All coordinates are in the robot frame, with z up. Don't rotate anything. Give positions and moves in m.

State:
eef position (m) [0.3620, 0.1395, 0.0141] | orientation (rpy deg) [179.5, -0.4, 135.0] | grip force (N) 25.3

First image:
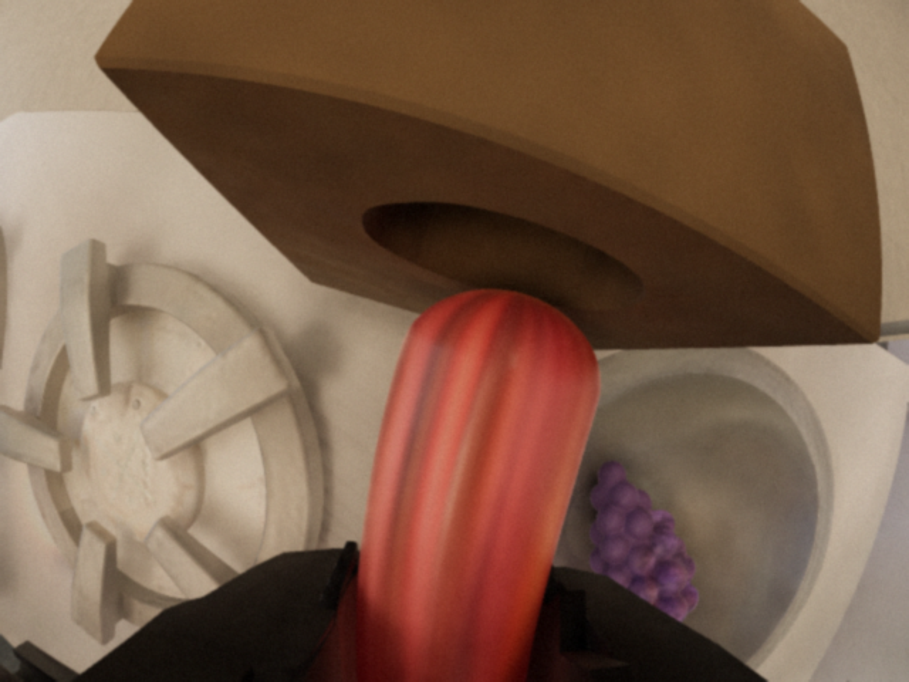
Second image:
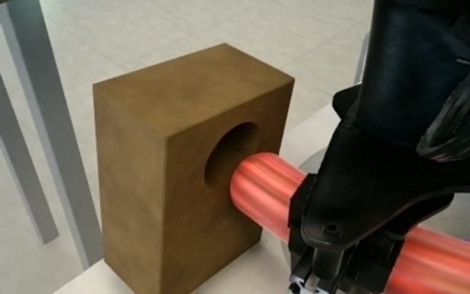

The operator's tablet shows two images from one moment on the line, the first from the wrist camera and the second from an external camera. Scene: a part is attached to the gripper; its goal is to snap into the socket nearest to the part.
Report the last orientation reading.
[179.5, -0.4, 135.0]
